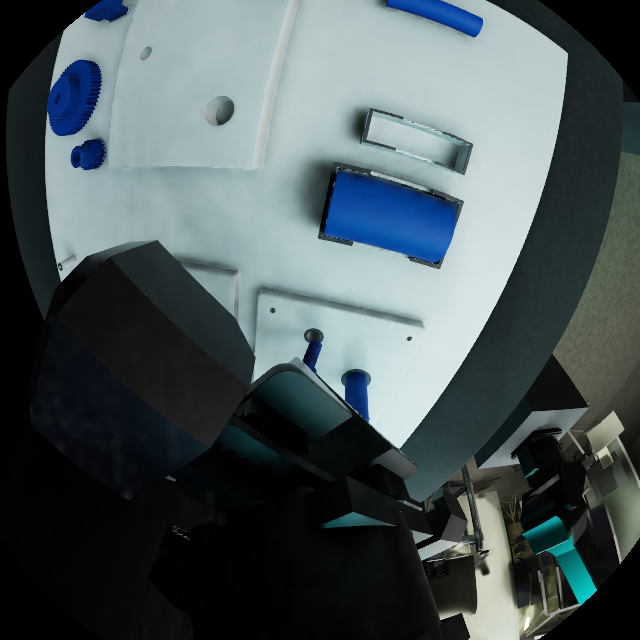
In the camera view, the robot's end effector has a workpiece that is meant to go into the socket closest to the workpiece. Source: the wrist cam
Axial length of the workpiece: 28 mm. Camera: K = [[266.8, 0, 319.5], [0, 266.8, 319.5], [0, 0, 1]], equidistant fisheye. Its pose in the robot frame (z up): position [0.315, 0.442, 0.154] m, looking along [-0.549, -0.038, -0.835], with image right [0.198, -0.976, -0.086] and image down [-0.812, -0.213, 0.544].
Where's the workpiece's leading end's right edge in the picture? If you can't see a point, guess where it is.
[322, 346]
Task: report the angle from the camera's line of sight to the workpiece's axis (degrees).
49°
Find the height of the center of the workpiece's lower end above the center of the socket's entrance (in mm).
9 mm
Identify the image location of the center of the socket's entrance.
[313, 336]
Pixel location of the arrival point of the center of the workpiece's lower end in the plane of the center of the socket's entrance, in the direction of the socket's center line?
[317, 335]
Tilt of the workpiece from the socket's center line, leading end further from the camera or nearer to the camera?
Nearer
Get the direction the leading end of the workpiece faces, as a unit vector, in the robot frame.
[0.18, -0.14, -0.97]
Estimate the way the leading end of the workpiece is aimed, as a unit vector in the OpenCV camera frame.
[0.26, -0.65, 0.72]
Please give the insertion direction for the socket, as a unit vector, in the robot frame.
[0.00, 0.00, -1.00]
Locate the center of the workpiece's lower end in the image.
[315, 344]
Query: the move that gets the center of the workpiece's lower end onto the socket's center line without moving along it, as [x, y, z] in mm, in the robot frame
[-1.2, 2.0, 0.0]
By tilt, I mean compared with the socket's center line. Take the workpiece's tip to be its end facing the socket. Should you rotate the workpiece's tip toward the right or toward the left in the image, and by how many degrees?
Toward the left, 9°
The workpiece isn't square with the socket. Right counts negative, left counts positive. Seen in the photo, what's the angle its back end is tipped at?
9°
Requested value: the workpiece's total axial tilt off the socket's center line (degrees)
13°
